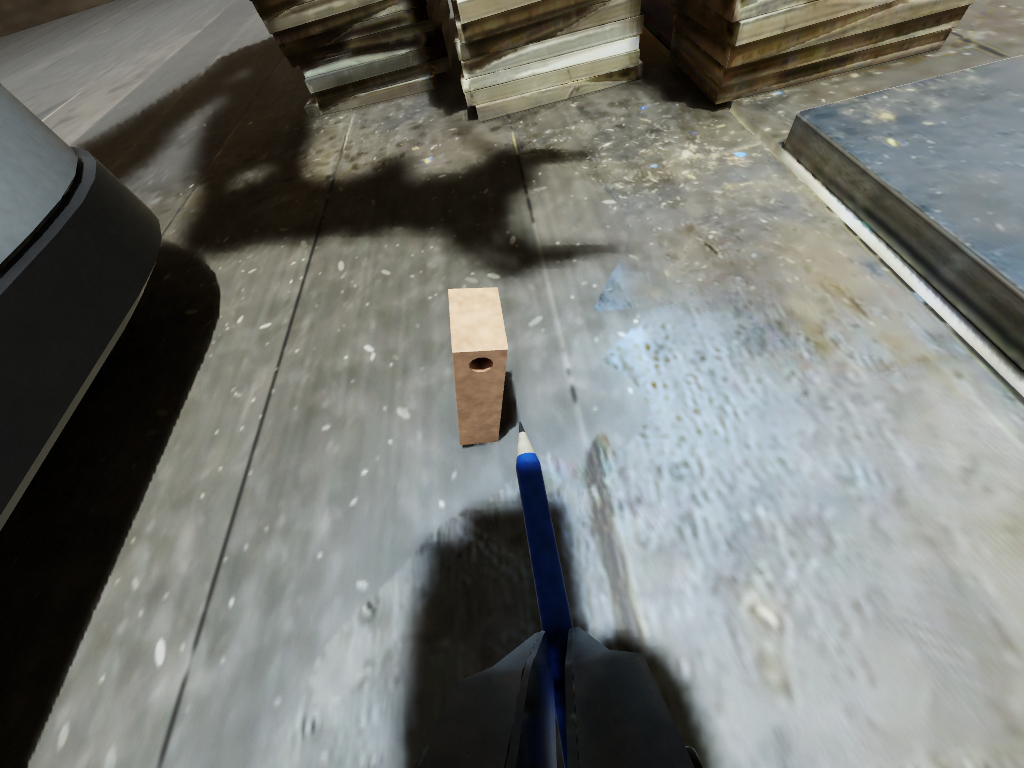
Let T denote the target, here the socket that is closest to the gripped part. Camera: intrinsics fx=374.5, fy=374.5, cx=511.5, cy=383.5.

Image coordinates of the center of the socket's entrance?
(481, 364)
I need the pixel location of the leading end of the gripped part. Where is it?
(520, 422)
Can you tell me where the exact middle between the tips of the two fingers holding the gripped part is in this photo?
(561, 640)
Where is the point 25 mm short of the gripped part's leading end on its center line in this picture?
(534, 498)
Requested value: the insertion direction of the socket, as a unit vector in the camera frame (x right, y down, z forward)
[-0.14, -0.82, 0.55]
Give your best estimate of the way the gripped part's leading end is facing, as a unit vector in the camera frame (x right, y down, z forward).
[-0.15, -0.82, 0.55]
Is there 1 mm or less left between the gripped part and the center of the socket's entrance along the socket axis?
no
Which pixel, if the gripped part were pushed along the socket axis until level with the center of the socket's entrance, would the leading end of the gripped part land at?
(510, 363)
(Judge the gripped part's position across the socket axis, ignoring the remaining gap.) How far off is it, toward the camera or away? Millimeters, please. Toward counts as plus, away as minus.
-1.5 mm
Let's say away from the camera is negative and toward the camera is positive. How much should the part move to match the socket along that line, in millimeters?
+1.5 mm
